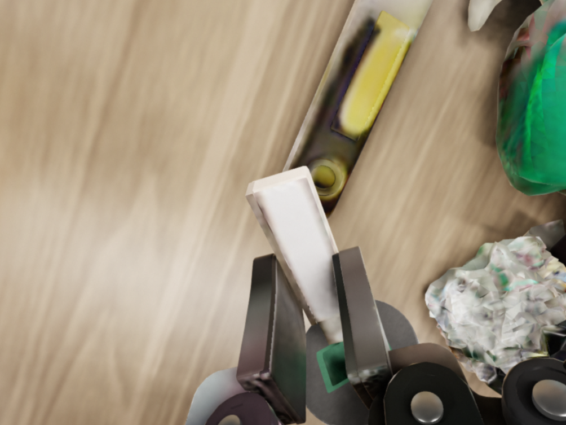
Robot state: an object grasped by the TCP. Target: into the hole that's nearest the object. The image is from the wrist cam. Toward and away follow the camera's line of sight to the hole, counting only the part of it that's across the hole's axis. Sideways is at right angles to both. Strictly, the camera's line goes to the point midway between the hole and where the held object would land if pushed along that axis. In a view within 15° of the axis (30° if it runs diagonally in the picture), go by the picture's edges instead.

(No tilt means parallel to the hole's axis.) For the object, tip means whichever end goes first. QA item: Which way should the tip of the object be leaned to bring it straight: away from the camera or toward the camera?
The tip should be leaned 5° away from the camera.
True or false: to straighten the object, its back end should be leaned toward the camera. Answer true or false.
true
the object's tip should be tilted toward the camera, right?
no
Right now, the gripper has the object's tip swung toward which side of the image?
Left
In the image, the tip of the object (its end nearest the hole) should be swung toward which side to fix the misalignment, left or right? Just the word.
right
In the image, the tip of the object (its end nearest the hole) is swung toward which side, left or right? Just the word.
left
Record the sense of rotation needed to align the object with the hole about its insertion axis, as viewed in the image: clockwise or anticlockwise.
anticlockwise
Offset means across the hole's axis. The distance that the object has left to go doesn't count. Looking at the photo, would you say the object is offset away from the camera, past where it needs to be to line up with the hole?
Yes
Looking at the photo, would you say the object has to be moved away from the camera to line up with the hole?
No
